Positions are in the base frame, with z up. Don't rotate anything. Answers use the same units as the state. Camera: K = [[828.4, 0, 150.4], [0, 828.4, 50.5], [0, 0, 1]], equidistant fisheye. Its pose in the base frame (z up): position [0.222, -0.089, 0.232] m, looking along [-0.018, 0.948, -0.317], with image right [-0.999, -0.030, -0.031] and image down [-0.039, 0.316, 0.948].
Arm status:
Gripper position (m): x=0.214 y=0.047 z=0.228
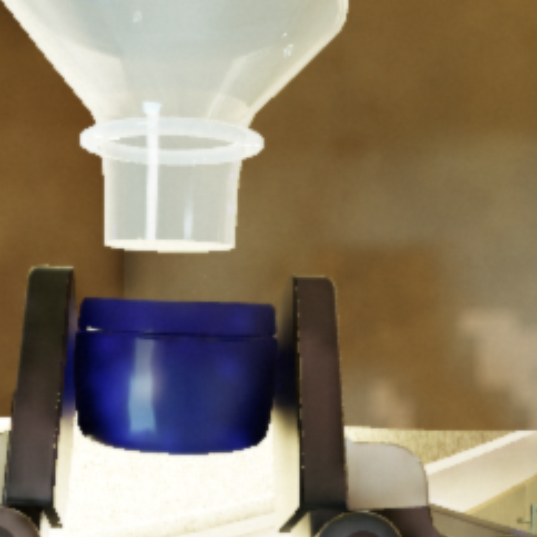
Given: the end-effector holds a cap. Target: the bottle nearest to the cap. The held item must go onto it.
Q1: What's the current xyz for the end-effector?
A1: x=0.214 y=0.047 z=0.228
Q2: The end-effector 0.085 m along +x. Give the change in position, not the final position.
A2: x=0.085 y=0.000 z=0.000
